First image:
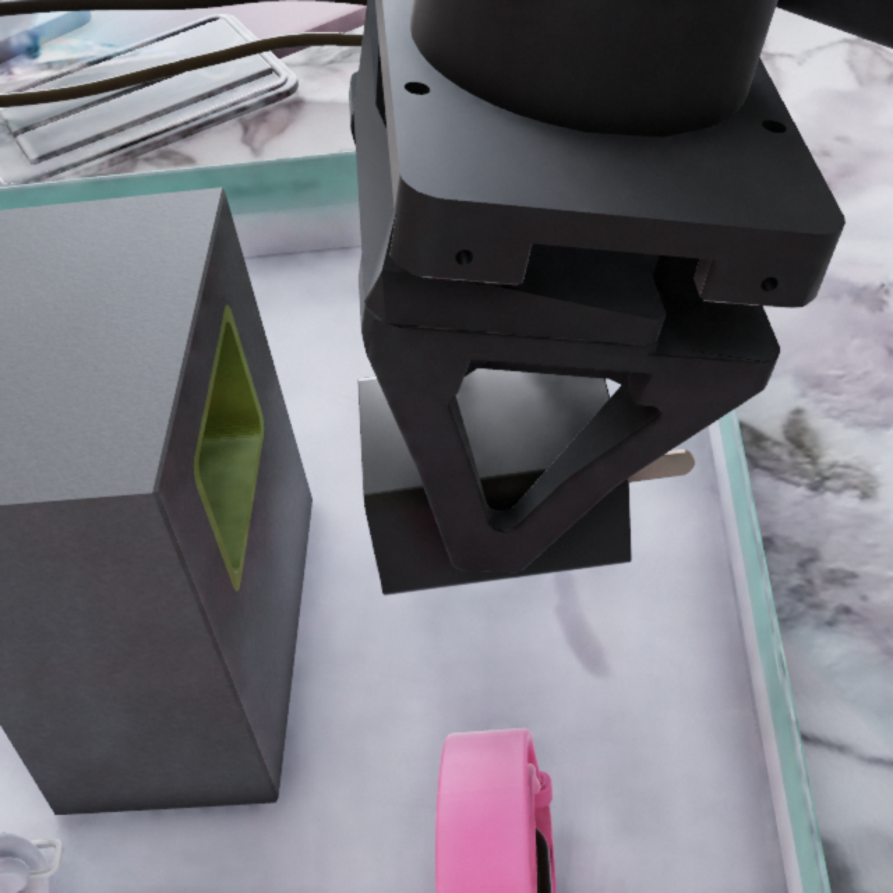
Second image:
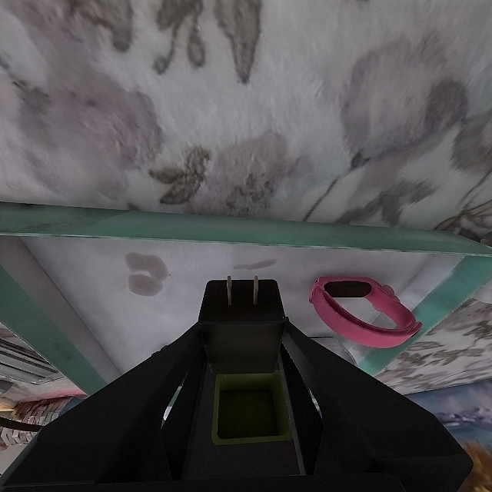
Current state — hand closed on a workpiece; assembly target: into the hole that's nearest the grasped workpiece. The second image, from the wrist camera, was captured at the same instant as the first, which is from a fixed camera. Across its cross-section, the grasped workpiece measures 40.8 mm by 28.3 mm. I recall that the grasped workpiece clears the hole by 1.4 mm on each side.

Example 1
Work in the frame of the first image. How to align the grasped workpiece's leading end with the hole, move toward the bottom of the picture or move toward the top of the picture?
Up

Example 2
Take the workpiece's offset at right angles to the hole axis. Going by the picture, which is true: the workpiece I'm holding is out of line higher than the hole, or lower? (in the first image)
lower

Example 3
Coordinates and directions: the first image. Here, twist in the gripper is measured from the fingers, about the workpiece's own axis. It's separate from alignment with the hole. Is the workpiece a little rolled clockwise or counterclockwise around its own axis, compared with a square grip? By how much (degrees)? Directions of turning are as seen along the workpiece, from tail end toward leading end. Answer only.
Clockwise, 0.4°

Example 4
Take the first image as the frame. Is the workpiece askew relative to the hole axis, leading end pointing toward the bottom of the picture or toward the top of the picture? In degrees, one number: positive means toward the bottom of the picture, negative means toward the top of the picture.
3.1

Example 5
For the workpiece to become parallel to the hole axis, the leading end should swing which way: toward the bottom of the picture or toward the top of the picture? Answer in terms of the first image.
Up

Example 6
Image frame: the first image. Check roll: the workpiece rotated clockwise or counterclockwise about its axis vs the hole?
Clockwise

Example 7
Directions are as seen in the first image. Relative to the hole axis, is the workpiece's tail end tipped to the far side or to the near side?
Far side

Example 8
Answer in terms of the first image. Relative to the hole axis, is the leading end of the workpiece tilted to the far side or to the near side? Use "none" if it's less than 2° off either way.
Near side

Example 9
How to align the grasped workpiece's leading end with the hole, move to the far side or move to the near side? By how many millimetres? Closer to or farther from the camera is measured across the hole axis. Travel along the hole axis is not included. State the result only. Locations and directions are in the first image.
Near side, 20.1 mm

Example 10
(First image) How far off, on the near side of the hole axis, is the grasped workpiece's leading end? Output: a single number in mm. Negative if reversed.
-20.1
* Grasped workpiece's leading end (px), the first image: [369, 485]
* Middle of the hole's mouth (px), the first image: [232, 445]
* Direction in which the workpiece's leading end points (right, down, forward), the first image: [-0.99, 0.14, 0.02]
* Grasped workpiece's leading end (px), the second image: [243, 349]
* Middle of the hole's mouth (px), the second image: [251, 401]
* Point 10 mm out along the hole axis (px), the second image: [253, 396]
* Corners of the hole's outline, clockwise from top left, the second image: [220, 374], [279, 373], [290, 434], [216, 439]
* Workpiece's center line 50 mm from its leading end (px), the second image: [242, 300]
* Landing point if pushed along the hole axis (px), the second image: [240, 364]
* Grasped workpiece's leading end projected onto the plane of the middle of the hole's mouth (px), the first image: [260, 494]
